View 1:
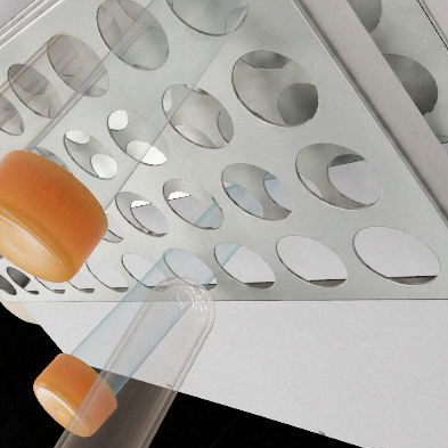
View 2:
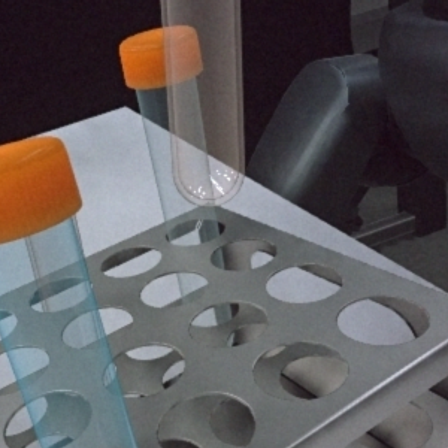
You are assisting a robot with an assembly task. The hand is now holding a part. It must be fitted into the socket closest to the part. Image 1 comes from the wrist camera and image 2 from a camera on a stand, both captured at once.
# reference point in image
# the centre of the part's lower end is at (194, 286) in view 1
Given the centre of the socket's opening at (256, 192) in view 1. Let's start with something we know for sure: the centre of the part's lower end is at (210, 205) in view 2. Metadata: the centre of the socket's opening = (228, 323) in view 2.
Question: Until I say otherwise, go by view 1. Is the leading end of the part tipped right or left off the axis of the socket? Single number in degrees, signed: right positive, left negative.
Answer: -3
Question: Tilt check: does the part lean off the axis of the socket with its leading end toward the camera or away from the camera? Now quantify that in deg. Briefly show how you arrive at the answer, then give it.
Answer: Leading end at (194, 286)
30 mm back along its center line: (130, 397)
If it were straight, that would be at (119, 398)
The difference has a component of 5.7 px toward the camera
At about 1.41 px/mm, that's 5.7 / 1.41 = 4.0 mm
Its rear end leans asin(4.0 / 30) = 8° that way, so its leading end points away from the camera
Final answer: away, 8°
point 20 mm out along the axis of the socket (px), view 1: (214, 254)
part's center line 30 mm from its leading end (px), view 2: (203, 59)
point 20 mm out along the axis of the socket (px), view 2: (215, 247)
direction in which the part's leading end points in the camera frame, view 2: [0.09, 0.93, 0.35]
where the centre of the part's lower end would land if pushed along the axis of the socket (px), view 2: (229, 321)
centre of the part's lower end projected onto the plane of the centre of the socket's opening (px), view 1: (257, 191)
